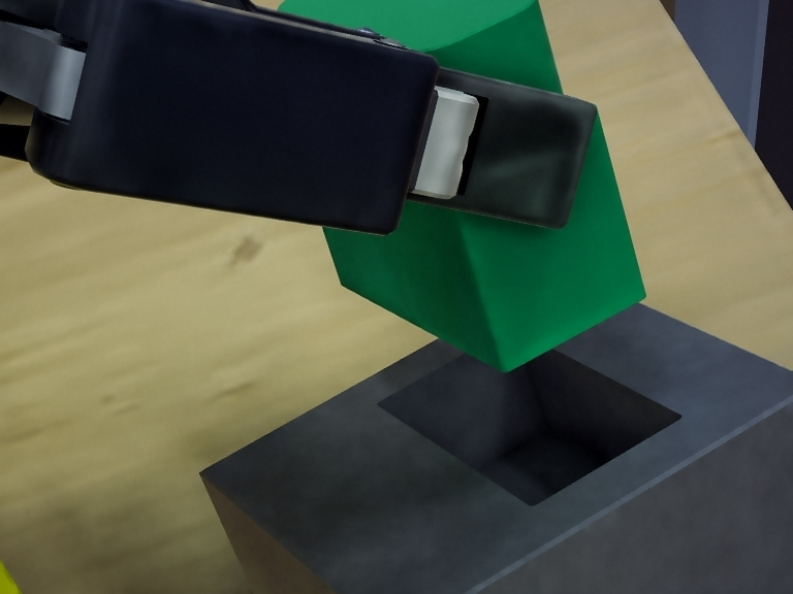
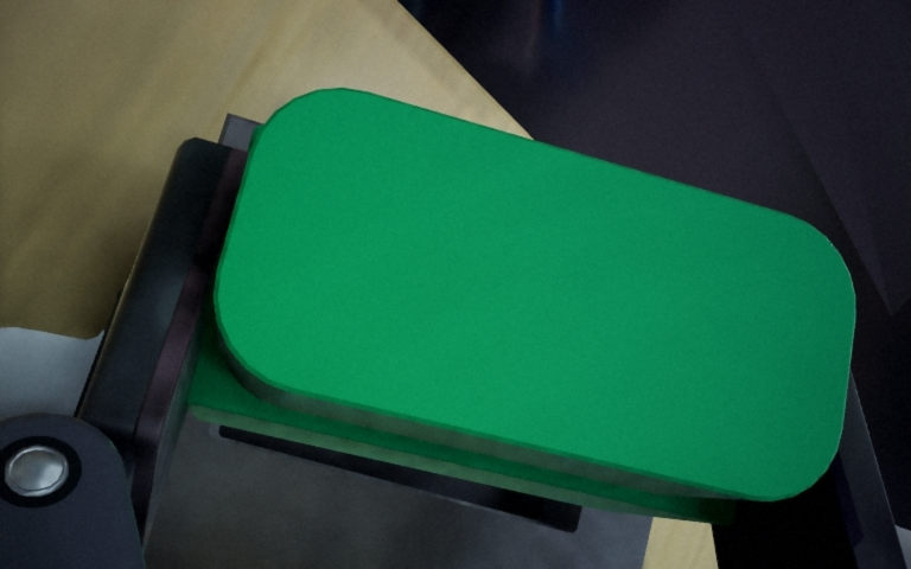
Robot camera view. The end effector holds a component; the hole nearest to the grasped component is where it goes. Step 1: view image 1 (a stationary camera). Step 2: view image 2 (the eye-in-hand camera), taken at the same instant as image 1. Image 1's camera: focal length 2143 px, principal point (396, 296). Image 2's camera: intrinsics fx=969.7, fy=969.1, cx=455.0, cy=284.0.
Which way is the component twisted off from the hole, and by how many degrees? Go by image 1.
Counterclockwise, 2°
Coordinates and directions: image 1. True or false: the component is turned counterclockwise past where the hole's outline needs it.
True
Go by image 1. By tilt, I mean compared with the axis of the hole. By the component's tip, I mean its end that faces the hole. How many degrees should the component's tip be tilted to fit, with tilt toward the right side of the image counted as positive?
3°
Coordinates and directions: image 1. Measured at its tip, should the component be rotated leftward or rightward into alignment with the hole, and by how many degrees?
Rightward, 3°
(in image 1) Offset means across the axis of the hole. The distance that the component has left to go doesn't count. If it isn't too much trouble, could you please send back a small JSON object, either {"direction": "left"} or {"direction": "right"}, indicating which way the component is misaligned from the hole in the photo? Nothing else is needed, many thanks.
{"direction": "right"}
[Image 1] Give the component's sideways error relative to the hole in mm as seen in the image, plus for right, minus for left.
+1.7 mm
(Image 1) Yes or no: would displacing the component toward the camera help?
Yes
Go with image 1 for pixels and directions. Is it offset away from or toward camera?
Away
